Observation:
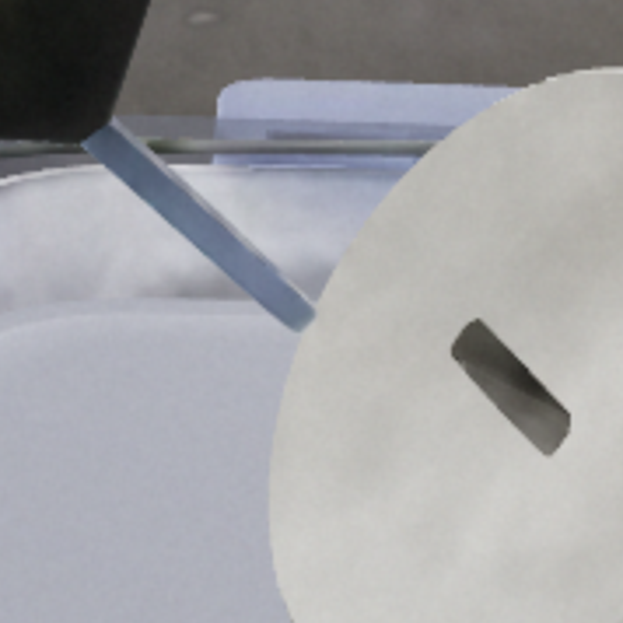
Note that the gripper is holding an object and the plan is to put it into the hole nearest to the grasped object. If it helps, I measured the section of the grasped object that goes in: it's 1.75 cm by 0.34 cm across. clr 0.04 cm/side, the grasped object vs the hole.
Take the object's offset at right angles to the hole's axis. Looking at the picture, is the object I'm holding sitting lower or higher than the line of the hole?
lower

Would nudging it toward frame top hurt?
No

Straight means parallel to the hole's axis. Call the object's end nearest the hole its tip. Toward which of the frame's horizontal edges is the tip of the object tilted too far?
Toward the bottom edge

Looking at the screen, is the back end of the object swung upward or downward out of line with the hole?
upward

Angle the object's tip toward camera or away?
toward

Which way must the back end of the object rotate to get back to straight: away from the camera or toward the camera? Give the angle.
Away from the camera, 6°
